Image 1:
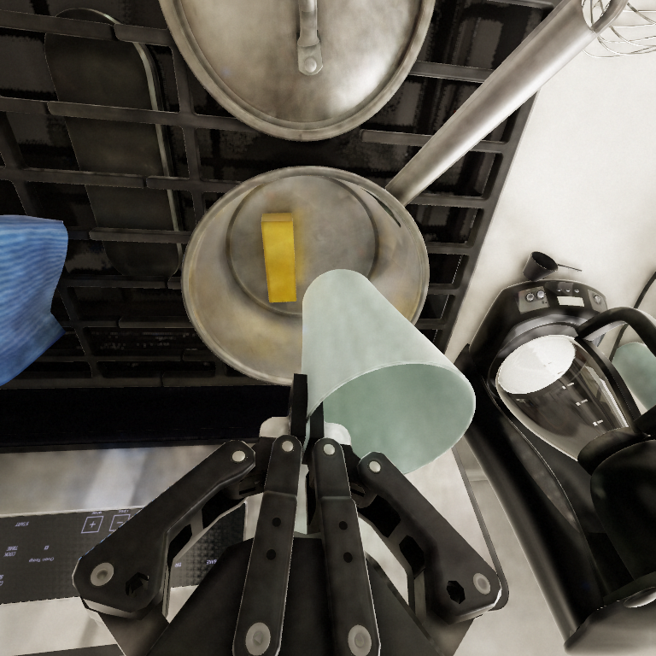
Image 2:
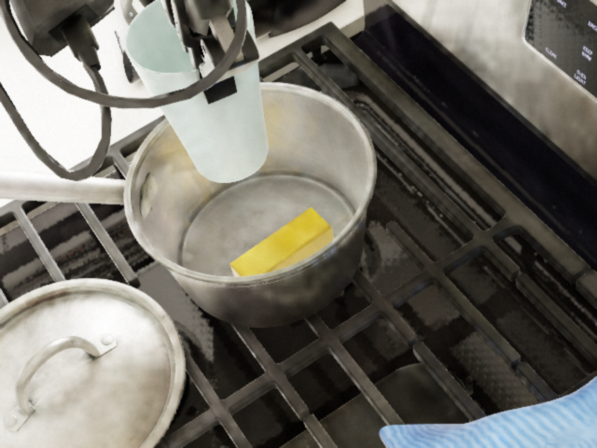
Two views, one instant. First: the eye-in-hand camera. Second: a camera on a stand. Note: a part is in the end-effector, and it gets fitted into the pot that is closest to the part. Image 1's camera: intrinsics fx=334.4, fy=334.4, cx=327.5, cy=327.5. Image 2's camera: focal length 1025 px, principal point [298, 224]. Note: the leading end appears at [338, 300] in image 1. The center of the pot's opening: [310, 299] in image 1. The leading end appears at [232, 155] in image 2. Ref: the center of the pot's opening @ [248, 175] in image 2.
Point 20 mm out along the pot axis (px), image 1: [311, 312]
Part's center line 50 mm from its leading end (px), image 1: [352, 337]
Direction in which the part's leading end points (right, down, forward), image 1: [-0.17, -0.56, 0.81]
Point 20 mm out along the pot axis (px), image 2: [243, 158]
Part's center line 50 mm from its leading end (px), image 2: [216, 110]
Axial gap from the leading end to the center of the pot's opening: 2.7 mm
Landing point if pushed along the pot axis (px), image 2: [233, 158]
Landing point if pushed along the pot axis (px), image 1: [337, 299]

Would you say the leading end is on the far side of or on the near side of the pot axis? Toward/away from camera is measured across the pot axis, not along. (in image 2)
Far side

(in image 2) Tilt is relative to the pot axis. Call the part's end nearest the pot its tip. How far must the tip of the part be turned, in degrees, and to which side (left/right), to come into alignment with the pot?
2 degrees, left

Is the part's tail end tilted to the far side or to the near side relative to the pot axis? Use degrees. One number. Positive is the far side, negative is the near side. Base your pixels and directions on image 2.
3

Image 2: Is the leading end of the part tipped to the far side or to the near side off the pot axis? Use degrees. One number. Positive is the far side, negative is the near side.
-3
